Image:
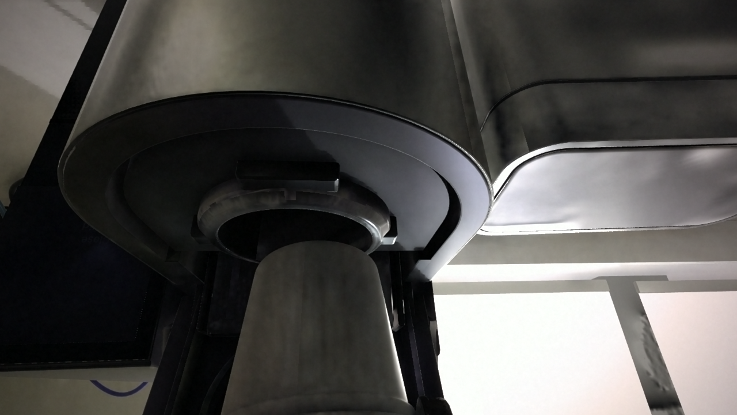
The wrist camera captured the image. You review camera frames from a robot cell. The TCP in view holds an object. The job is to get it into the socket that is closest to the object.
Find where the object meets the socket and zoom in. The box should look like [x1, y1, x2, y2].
[130, 65, 480, 415]
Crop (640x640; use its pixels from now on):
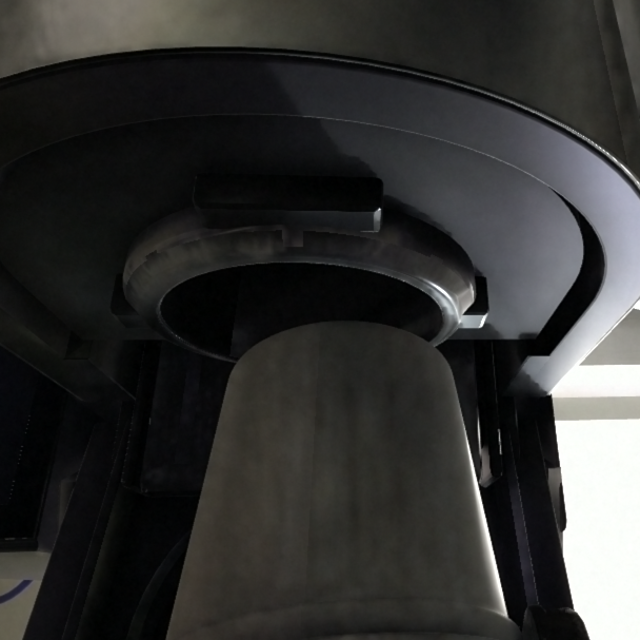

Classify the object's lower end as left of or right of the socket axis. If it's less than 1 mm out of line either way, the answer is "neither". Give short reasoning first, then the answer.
Leading end at [343, 387], socket at [306, 324]
Gap along the axis ≈ 9.7 mm
Pushed straight in, it lands at [344, 332]
Its miss has a component of 38.7 px right
Scale that way ≈ 5.89 px/mm
Offset = 38.7 / 5.89 = 6.6 mm
=> right

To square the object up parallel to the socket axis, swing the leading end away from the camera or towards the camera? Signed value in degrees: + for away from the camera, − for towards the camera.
-17

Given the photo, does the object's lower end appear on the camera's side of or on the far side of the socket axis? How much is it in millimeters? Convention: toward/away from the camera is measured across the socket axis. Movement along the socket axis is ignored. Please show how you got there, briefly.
Leading end at [343, 387], socket at [306, 324]
Gap along the axis ≈ 9.7 mm
Pushed straight in, it lands at [344, 332]
Its miss has a component of 7.4 px away from the camera
Scale that way ≈ 2.09 px/mm
Offset = 7.4 / 2.09 = 3.5 mm
=> far side, 3.5 mm

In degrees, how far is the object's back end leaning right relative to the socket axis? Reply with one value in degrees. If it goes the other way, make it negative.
1

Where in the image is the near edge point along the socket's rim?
[304, 263]

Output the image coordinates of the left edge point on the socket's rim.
[161, 321]

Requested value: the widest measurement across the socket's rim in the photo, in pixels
281 px

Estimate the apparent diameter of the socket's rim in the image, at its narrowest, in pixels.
102 px

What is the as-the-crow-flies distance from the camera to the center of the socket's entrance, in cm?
11.2 cm

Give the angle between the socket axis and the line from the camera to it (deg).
69 degrees

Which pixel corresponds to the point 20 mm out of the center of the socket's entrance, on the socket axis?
[299, 445]

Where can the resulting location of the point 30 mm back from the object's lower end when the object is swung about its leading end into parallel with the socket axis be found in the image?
[338, 586]

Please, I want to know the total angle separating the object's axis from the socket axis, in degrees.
17 degrees
